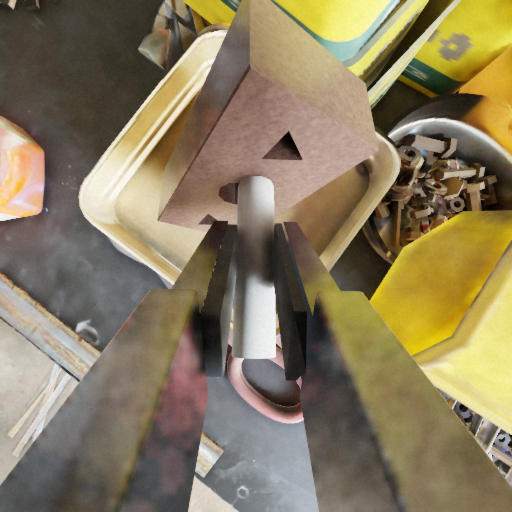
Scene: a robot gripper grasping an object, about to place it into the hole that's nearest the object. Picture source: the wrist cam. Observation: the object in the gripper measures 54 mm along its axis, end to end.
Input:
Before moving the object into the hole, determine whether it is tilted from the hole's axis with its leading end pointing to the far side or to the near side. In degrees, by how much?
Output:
1° to the near side
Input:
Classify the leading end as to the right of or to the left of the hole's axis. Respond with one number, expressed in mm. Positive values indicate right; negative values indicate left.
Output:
+6.1
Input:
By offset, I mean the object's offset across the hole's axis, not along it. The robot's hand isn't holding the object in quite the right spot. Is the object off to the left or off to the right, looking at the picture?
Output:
It's off to the right.
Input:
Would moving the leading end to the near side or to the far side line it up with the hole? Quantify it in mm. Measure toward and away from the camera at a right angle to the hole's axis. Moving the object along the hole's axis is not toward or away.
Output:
6.2 mm to the far side
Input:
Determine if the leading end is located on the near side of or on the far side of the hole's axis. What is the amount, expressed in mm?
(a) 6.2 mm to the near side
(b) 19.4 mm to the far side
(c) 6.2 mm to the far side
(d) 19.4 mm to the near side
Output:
a
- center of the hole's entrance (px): (238, 194)
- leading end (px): (255, 186)
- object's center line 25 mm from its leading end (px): (254, 255)
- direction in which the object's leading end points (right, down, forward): [0.01, -0.96, 0.29]
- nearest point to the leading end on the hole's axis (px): (238, 196)
